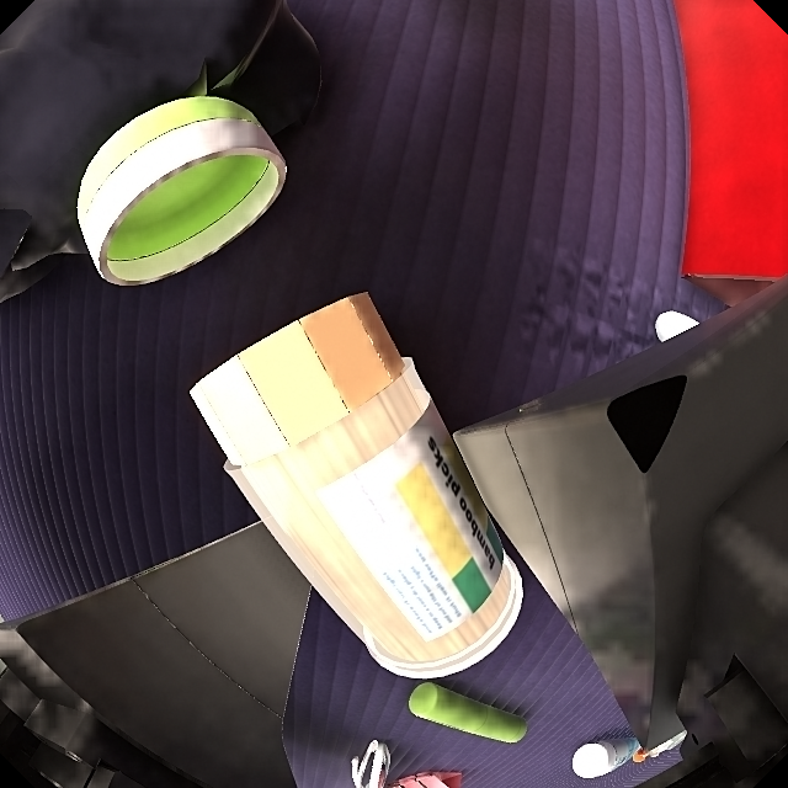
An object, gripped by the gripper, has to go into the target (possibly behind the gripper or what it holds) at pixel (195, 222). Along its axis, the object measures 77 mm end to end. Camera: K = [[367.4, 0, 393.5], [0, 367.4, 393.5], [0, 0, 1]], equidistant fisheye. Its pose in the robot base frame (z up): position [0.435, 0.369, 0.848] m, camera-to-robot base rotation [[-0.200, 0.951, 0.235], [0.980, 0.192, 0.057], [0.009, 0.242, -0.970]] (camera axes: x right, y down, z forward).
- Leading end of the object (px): (277,341)
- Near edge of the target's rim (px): (169,178)
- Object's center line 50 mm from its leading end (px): (395,539)
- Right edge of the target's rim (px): (279,177)
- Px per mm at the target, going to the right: 4.8
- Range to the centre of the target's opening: 8.3 cm
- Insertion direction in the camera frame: [-0.51, -0.83, -0.22]
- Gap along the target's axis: 31.9 mm
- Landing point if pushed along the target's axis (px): (203,213)
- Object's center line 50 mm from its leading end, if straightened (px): (406,532)
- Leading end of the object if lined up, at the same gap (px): (267,348)
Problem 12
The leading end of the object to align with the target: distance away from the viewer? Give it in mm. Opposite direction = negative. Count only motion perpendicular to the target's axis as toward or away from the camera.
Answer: 1.7
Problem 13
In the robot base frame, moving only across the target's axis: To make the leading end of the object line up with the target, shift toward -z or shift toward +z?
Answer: -z
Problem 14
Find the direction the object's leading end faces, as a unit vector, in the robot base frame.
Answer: [-0.78, -0.63, -0.01]
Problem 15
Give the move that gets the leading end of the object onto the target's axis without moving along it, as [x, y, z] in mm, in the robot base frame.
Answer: [1.9, -2.1, -0.8]
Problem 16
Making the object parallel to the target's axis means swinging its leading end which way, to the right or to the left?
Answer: Left
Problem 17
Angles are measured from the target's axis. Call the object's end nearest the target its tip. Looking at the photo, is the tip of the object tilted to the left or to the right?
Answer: To the right.
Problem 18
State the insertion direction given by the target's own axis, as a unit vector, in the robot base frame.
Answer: [-0.74, -0.67, 0.00]
